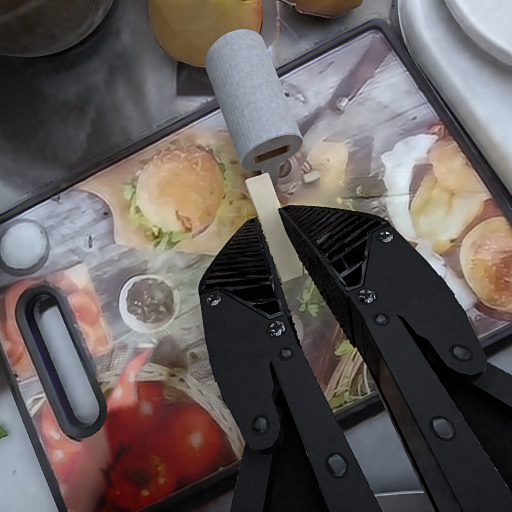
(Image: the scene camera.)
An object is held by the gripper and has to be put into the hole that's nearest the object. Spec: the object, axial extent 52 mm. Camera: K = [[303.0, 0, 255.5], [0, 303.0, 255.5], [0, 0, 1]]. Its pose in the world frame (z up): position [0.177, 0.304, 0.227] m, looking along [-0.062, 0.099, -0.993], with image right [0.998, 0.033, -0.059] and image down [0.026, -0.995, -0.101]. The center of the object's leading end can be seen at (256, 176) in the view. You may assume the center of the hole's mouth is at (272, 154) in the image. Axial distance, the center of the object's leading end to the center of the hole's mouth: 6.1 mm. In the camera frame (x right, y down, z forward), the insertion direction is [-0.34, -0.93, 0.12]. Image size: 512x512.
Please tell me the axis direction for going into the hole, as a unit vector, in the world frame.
[-0.37, 0.93, 0.00]
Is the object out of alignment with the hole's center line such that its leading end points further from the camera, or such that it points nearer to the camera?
Nearer
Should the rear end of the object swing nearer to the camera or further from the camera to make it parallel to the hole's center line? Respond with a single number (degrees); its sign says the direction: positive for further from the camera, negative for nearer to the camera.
-17
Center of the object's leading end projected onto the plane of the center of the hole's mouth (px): (251, 164)
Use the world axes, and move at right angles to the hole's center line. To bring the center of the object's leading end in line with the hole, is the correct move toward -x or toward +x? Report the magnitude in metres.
0.009 m +x
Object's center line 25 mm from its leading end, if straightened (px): (274, 226)
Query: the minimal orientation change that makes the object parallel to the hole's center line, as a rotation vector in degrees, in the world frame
[-16, -6, 0]
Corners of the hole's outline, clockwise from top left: (256, 156), (287, 144), (287, 151), (257, 162)
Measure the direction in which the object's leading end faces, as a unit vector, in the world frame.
[-0.36, 0.89, 0.30]
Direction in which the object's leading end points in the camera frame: [-0.34, -0.92, -0.18]
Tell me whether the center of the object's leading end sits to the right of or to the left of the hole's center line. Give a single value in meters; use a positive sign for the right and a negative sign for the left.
-0.010
